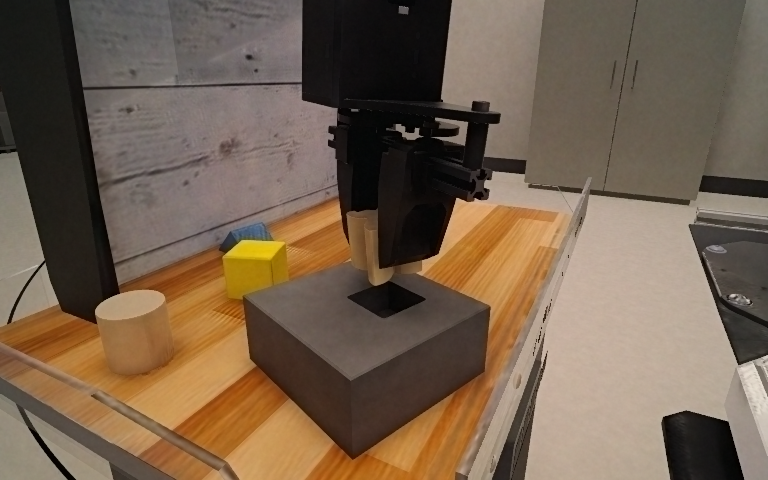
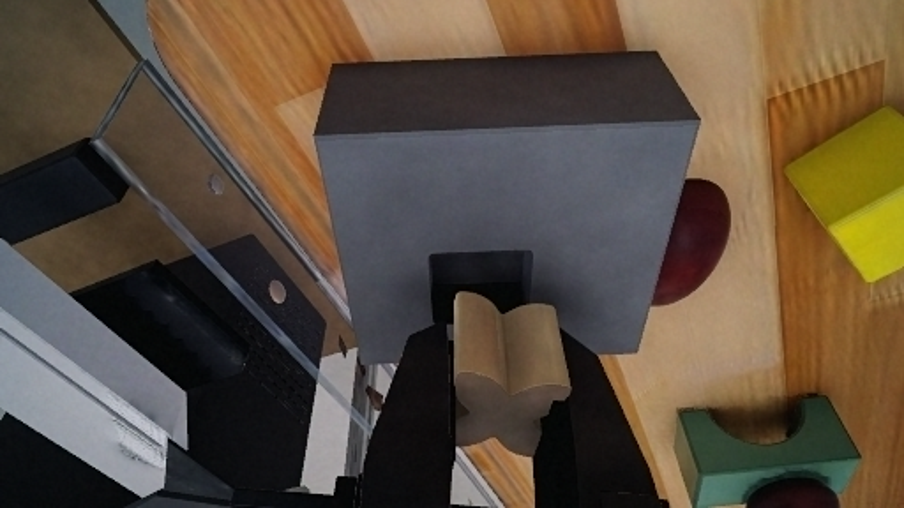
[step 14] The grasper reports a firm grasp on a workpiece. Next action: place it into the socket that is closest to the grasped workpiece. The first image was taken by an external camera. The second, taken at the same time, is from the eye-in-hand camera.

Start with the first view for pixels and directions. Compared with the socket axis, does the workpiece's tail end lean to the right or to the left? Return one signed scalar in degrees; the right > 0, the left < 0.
-4
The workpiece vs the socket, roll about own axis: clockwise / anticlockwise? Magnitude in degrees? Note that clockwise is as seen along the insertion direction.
clockwise, 13°
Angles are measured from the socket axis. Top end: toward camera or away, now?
toward
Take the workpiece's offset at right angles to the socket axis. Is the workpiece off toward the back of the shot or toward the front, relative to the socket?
Toward the back
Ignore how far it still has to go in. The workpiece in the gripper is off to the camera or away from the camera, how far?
Away from the camera, 3 mm.
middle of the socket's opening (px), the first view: [386, 298]
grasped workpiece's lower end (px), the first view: [386, 267]
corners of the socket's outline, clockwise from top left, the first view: [345, 296], [388, 280], [427, 299], [383, 319]
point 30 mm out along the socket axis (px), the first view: [386, 235]
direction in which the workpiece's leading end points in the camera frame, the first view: [0.06, 0.90, 0.43]
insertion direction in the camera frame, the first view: [0.00, 0.94, 0.35]
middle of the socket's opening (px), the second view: [480, 289]
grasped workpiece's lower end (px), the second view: [494, 334]
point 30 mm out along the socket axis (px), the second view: [489, 384]
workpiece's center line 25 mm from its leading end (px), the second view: [501, 416]
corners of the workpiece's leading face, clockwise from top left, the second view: [457, 289], [557, 305], [528, 374], [437, 361]
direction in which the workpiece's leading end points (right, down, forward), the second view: [0.00, -0.59, 0.81]
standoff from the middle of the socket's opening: 14 mm
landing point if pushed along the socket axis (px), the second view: [490, 294]
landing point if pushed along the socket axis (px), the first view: [386, 294]
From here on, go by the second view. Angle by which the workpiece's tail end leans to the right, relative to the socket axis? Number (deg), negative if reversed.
-1
